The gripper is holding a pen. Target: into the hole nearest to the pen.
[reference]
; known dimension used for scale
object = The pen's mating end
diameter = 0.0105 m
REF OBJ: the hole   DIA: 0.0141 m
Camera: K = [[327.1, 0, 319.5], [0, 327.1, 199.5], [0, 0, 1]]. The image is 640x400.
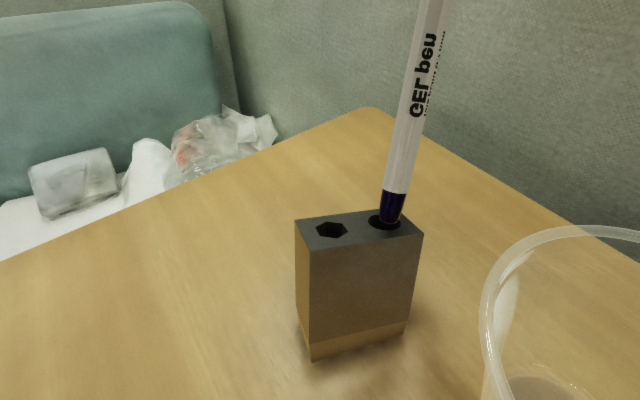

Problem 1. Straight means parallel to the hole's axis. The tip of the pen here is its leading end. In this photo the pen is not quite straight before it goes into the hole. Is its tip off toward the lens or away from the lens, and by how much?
Toward the lens, 7°

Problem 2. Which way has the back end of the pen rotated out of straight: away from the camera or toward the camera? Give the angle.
Away from the camera, 7°

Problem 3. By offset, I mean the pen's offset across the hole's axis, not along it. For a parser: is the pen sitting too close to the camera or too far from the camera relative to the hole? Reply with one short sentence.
It is too close to the camera.

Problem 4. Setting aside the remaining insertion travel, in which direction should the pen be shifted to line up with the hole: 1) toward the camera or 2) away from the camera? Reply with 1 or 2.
2

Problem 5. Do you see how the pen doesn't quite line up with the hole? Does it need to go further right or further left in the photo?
It needs to go further left.

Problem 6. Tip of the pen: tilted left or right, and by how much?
Left by 5°
